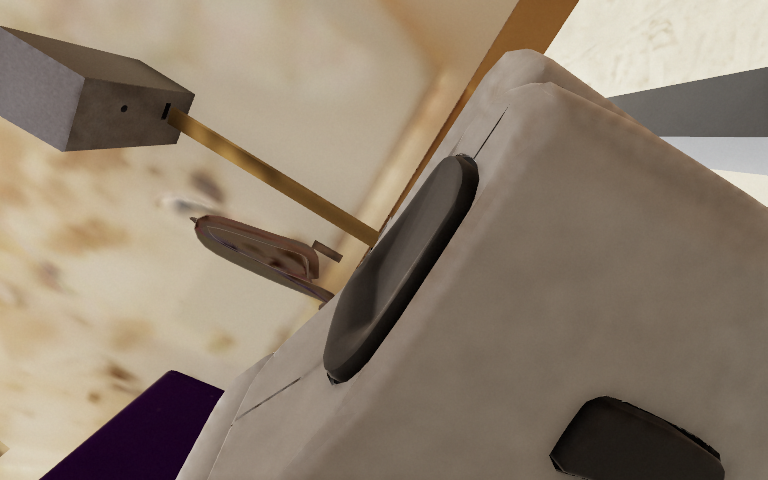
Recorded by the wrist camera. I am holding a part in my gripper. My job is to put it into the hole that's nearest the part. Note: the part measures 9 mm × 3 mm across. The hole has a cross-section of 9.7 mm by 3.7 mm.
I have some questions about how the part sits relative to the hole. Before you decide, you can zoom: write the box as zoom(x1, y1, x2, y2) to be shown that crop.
zoom(120, 80, 220, 180)
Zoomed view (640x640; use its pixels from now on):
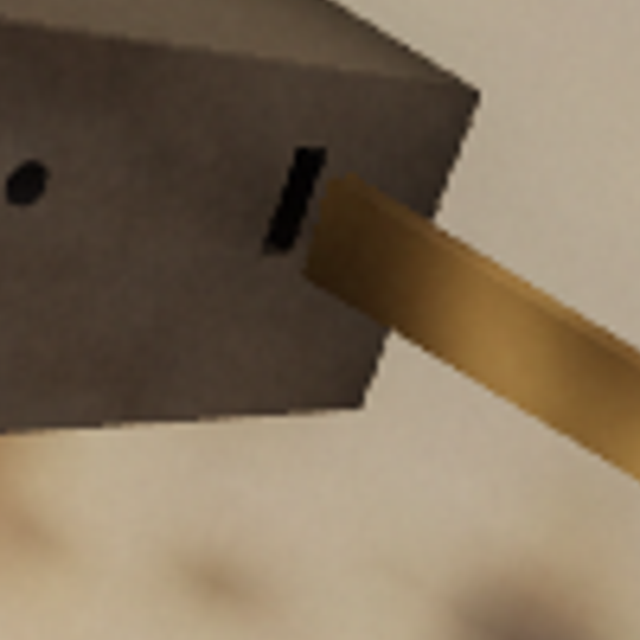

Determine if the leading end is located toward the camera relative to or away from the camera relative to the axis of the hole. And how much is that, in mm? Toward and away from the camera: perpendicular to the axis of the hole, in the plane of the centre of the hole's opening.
Toward, 3 mm

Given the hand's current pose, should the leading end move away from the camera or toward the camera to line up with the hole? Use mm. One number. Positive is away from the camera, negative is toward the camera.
3

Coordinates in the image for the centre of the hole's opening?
(294, 202)

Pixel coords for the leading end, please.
(328, 226)

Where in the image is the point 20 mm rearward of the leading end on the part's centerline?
(543, 357)

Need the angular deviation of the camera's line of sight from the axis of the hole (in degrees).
59 deg

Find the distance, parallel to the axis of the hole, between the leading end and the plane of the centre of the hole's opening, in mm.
5 mm

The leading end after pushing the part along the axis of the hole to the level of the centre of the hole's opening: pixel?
(271, 192)

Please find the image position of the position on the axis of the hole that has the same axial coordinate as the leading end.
(349, 235)

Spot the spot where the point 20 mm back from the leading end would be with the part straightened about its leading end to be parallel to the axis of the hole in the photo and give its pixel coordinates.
(544, 357)
